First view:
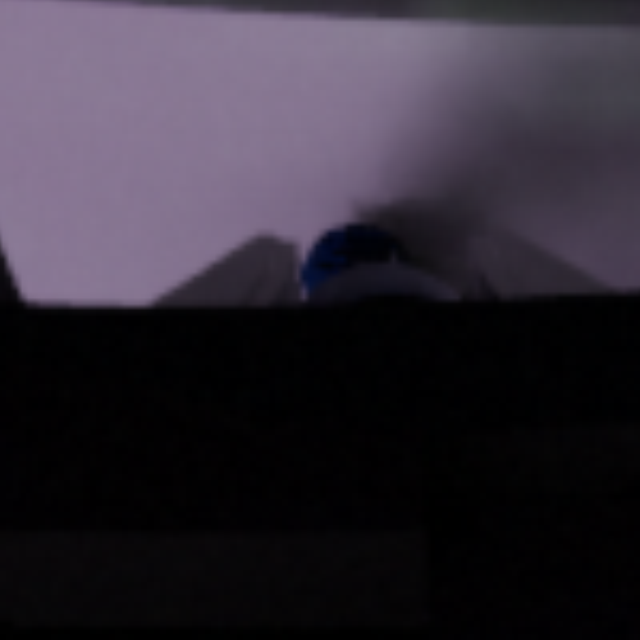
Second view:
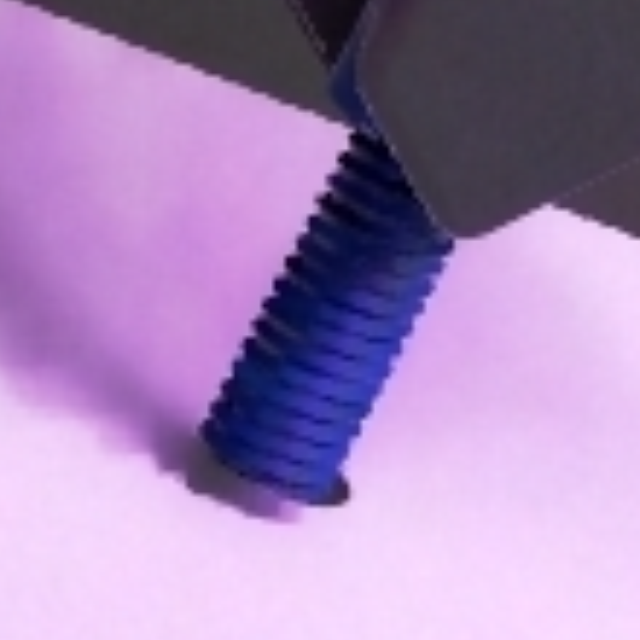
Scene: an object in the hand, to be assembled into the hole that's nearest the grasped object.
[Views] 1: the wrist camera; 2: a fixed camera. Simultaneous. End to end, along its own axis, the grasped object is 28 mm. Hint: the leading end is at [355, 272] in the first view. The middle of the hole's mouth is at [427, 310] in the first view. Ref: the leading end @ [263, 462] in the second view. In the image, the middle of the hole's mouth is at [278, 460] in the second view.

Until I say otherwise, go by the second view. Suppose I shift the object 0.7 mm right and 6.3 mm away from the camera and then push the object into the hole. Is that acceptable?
Not yet. Tilt the object's back end 2° towards the camera, pivoting on its leading end. Then make that move, and push it straight in.
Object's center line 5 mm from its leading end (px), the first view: [361, 290]
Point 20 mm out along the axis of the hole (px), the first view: [443, 391]
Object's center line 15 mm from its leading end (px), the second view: [387, 220]
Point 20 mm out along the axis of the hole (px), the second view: [444, 160]
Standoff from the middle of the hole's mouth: 1.9 mm
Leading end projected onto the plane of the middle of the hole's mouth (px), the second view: [246, 493]
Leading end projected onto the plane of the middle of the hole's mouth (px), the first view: [355, 265]

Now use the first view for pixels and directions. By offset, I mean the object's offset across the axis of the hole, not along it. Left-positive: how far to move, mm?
-4.7 mm

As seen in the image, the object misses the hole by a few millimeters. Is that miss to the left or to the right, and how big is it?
To the left, 4.7 mm
